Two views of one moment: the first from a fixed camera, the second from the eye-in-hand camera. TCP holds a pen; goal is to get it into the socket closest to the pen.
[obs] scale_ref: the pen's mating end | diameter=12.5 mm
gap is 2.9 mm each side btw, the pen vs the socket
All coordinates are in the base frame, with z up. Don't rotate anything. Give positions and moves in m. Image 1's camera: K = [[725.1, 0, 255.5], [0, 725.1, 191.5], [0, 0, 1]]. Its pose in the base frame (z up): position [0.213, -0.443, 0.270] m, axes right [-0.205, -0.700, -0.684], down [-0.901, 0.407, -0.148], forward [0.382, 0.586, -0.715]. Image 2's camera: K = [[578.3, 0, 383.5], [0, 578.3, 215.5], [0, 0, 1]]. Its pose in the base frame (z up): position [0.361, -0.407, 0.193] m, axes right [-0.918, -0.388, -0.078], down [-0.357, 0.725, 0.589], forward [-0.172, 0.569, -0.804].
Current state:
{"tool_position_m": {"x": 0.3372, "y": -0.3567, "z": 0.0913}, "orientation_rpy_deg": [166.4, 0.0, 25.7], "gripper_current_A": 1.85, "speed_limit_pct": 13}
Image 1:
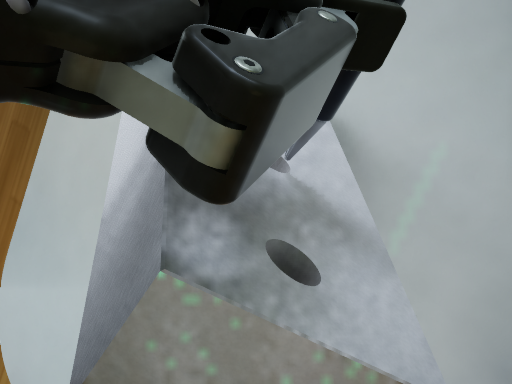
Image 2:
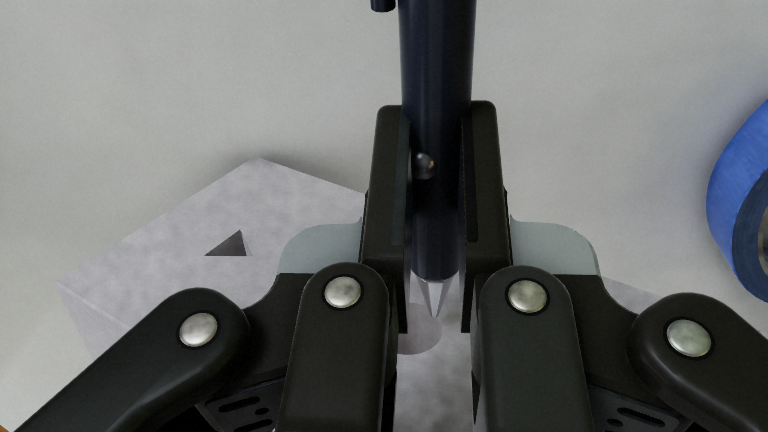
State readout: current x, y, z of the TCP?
{"x": 0.3372, "y": -0.3567, "z": 0.0913}

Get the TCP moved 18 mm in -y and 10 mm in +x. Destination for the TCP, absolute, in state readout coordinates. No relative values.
{"x": 0.3472, "y": -0.3747, "z": 0.0913}
